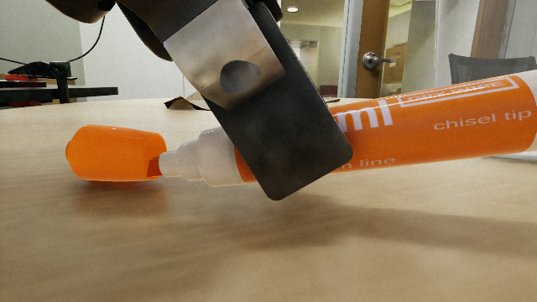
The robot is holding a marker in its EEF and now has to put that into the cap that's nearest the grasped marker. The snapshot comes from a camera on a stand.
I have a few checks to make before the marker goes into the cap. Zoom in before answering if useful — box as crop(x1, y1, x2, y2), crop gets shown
crop(90, 60, 290, 260)
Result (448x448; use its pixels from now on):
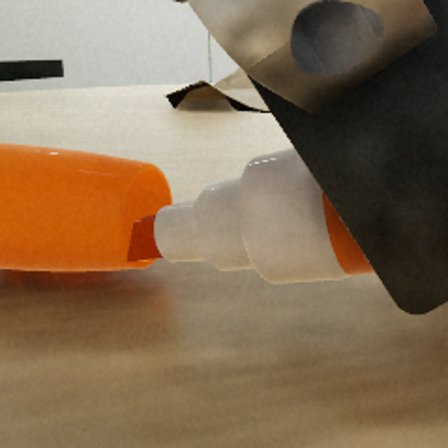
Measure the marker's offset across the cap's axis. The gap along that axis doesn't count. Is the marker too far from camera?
No
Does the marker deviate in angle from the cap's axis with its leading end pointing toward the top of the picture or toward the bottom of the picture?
down
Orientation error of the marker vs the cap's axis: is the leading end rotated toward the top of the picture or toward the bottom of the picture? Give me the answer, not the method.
down
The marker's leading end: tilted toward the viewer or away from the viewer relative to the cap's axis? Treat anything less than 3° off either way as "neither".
away
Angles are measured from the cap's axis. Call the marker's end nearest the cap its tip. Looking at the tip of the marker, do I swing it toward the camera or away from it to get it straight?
Toward
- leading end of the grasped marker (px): (130, 247)
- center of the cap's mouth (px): (148, 215)
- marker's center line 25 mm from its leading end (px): (311, 221)
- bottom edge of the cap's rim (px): (144, 261)
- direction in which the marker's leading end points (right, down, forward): [-0.97, 0.14, 0.19]
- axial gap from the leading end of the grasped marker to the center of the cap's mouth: 1.7 mm
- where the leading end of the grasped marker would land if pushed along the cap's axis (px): (118, 246)
